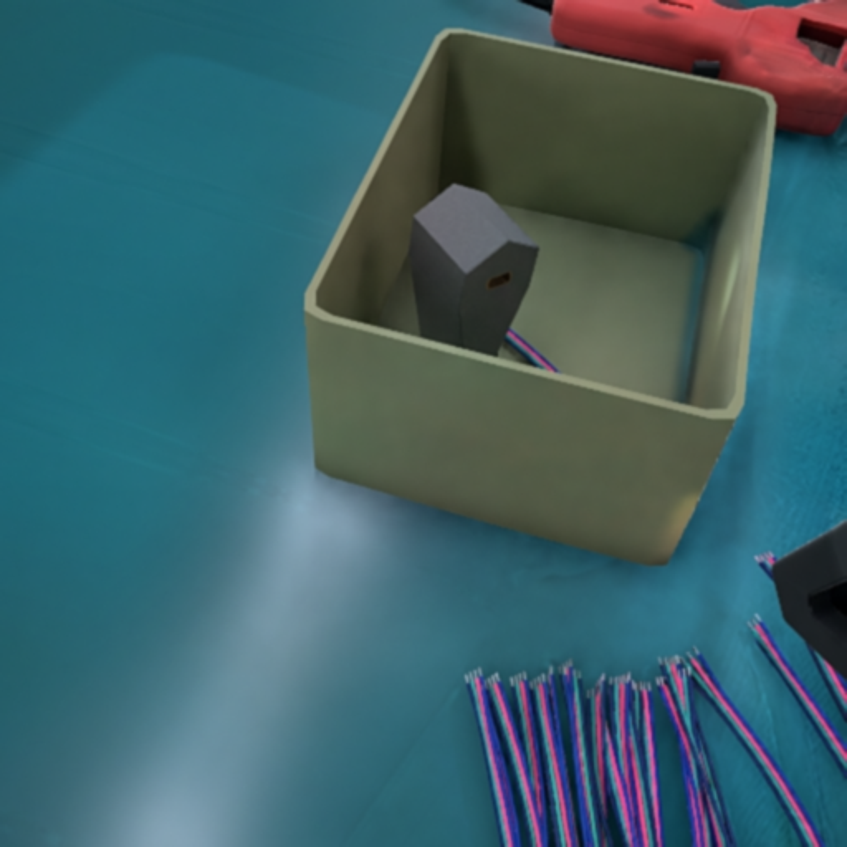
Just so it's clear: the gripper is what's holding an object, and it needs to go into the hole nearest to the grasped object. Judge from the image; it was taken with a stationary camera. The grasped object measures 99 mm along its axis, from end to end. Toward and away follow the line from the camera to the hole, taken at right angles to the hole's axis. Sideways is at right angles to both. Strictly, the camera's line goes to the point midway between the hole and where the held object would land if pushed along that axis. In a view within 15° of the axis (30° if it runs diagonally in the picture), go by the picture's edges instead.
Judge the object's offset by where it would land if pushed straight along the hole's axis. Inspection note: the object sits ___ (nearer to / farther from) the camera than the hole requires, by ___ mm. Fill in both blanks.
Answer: Nearer to, 2 mm
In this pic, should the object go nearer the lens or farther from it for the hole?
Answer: Farther
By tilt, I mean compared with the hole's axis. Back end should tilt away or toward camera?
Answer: away
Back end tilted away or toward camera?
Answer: toward
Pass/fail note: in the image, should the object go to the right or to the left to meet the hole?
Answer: To the left
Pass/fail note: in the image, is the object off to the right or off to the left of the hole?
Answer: Off to the right
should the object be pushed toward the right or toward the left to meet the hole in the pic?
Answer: toward the left
